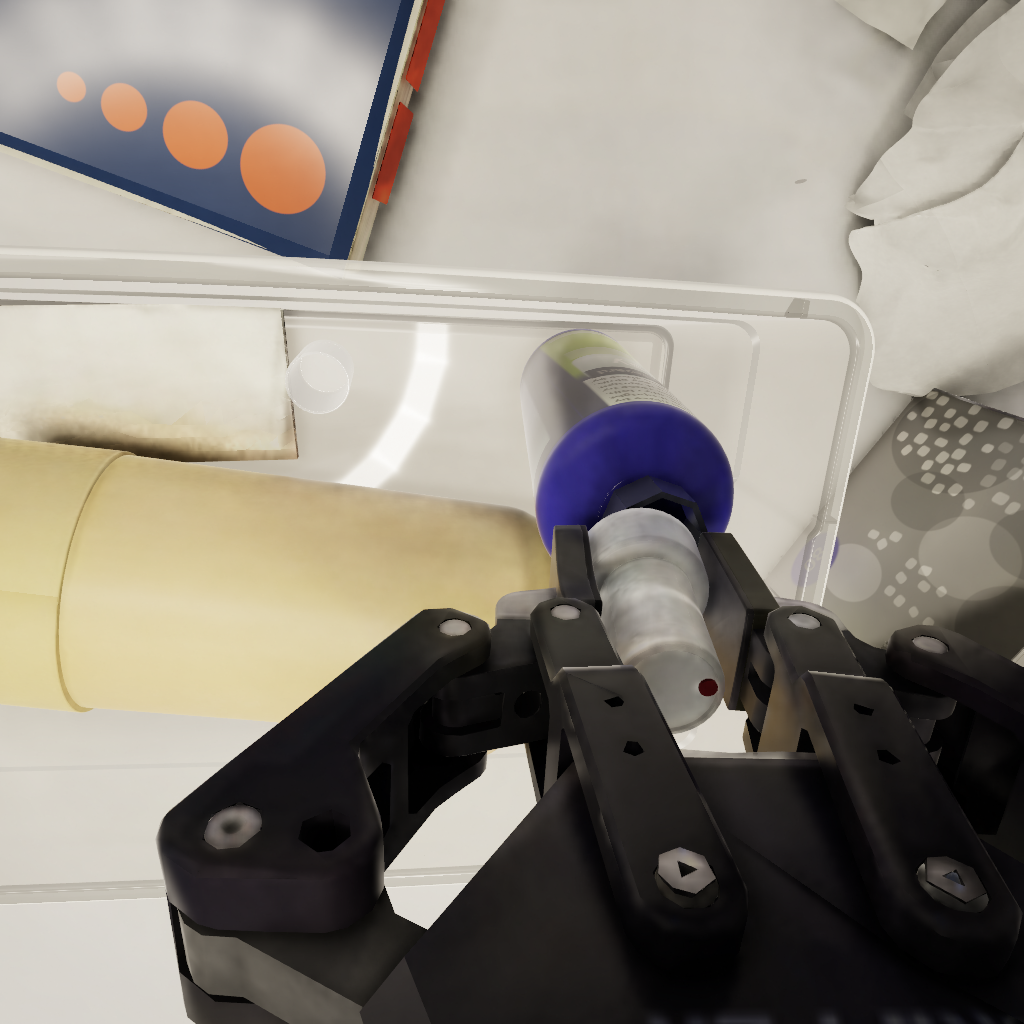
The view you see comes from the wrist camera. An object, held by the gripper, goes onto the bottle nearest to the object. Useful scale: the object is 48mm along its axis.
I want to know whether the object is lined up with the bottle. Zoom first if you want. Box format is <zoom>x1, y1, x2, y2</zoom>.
<zoom>430, 440, 800, 810</zoom>
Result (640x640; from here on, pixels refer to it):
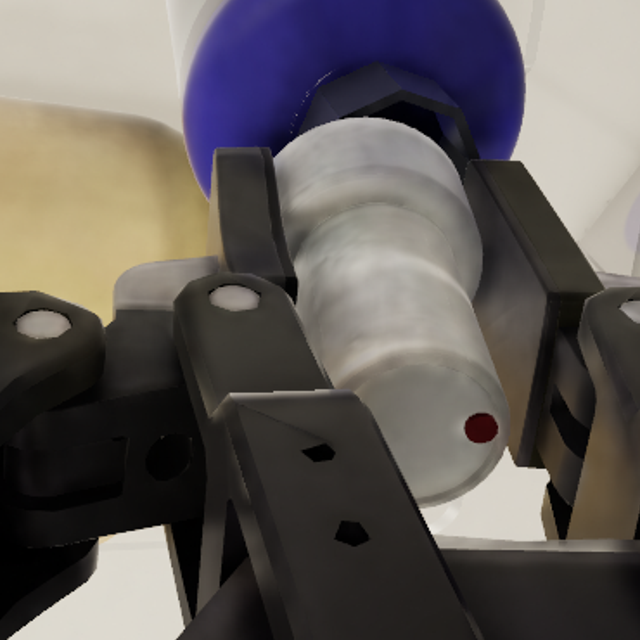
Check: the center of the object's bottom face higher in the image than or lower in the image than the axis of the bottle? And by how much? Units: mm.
lower, 5 mm
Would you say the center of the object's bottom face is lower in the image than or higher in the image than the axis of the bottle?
lower
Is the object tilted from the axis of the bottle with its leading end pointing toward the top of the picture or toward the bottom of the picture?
up
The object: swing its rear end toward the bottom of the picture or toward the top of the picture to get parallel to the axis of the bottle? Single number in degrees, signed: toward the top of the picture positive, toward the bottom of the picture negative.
2
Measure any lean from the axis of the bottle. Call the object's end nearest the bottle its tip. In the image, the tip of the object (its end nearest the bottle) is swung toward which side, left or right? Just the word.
right
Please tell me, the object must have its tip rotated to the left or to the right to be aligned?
To the left.
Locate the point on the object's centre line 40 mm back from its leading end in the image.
(417, 389)
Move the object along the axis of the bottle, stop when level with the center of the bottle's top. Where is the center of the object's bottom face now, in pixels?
(352, 208)
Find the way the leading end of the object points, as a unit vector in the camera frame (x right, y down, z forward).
[-0.01, -0.39, 0.92]
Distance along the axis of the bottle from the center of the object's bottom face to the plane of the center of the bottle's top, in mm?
2 mm
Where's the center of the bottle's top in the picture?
(398, 171)
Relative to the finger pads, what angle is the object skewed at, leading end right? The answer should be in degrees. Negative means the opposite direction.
0
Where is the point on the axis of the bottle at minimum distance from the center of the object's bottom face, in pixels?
(403, 177)
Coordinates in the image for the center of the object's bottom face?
(356, 214)
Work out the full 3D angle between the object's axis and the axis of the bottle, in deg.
6°
